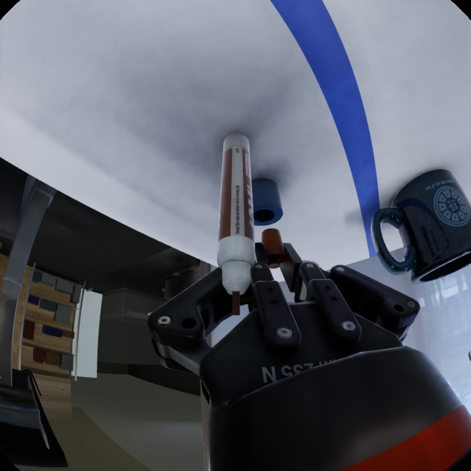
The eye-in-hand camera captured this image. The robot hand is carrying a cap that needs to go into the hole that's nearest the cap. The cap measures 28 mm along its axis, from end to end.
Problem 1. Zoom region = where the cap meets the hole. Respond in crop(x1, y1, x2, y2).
crop(220, 180, 330, 290)
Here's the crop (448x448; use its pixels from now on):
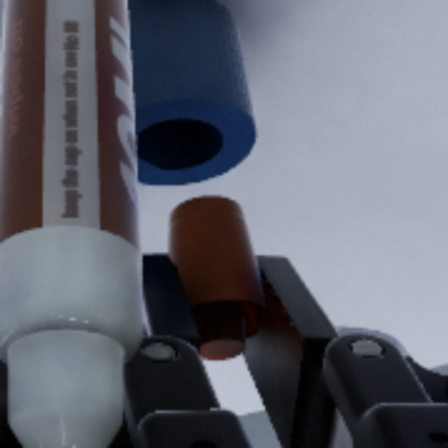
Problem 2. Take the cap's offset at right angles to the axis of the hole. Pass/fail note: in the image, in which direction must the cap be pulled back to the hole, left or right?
Left
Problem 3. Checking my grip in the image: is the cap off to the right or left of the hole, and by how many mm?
Right, 4.1 mm
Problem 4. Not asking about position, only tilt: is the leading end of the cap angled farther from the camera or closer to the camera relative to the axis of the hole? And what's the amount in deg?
5 deg farther
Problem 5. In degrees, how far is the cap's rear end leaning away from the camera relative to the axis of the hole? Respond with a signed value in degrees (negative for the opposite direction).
-5
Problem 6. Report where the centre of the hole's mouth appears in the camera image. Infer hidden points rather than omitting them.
(177,145)
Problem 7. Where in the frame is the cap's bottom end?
(206,216)
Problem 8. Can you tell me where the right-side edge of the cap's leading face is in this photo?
(244,212)
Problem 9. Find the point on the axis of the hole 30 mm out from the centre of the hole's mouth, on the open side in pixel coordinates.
(191,280)
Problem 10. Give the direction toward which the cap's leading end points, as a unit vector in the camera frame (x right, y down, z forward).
[-0.01, -0.84, 0.54]
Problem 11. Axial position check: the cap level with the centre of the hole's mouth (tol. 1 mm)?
no
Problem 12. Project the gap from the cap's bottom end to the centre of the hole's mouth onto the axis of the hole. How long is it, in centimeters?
1.72 cm
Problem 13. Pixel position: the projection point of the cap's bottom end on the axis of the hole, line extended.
(185,220)
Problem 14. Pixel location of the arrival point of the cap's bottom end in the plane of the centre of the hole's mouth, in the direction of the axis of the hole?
(197,142)
